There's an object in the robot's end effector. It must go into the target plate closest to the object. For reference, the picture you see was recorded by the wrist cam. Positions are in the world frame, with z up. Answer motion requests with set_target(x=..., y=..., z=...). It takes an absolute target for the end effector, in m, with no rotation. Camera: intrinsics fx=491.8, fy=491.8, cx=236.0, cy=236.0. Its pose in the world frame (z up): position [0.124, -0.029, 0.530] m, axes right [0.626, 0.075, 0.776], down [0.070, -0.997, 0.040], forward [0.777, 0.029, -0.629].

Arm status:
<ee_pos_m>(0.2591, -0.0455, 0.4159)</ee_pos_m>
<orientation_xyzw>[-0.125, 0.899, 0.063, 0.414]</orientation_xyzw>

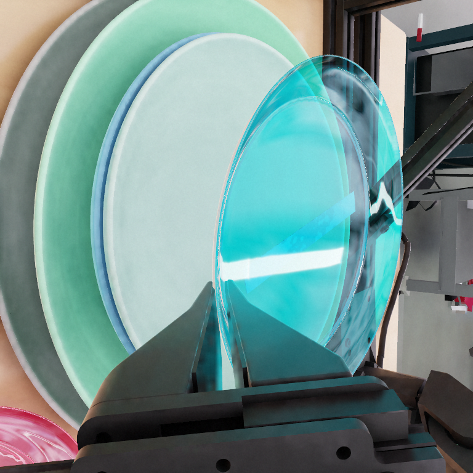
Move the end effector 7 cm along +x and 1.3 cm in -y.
set_target(x=0.3291, y=-0.0585, z=0.4159)
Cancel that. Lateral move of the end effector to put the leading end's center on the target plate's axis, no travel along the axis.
set_target(x=0.2766, y=-0.0385, z=0.4159)
